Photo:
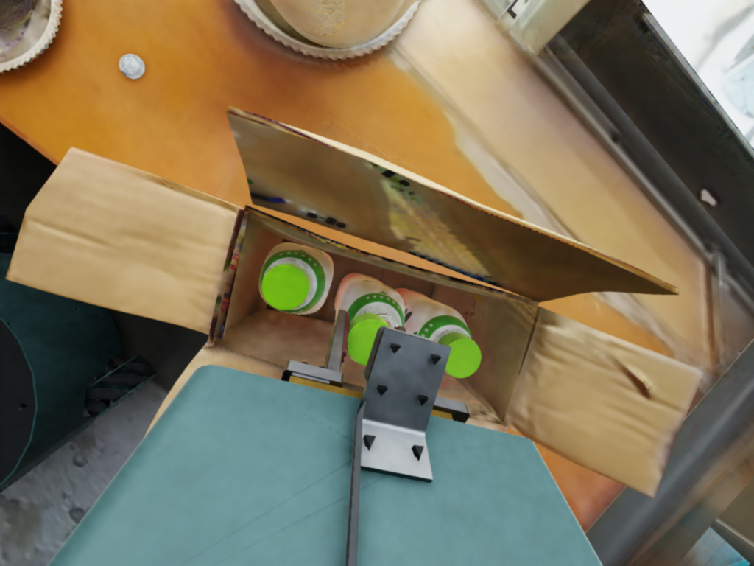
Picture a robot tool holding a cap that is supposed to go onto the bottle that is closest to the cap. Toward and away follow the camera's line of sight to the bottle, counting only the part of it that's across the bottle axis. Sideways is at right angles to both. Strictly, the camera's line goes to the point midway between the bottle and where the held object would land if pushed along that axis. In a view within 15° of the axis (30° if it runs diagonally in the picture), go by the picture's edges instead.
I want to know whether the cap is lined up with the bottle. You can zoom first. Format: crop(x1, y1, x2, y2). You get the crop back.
crop(290, 280, 410, 400)
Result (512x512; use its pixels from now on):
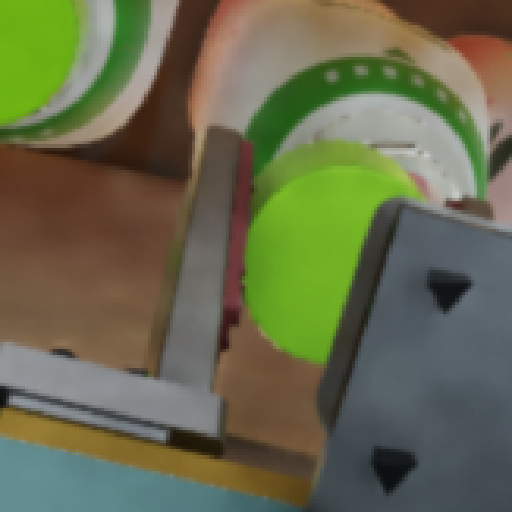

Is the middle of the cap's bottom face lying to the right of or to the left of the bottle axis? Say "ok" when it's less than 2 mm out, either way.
left

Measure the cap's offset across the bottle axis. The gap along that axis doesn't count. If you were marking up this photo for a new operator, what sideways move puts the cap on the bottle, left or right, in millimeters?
Right, 9.0 mm

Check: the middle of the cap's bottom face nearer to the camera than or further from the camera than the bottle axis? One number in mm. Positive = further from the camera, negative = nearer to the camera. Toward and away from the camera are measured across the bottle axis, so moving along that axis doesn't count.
-6.4

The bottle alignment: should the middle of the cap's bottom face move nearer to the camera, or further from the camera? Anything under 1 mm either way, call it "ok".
further
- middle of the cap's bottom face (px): (331, 237)
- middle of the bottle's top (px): (389, 229)
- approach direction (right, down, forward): [-0.14, -0.10, 0.99]
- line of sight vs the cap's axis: 16 deg
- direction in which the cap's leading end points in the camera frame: [-0.14, -0.10, 0.99]
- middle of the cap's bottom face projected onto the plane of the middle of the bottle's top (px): (324, 221)
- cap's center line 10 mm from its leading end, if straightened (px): (338, 255)
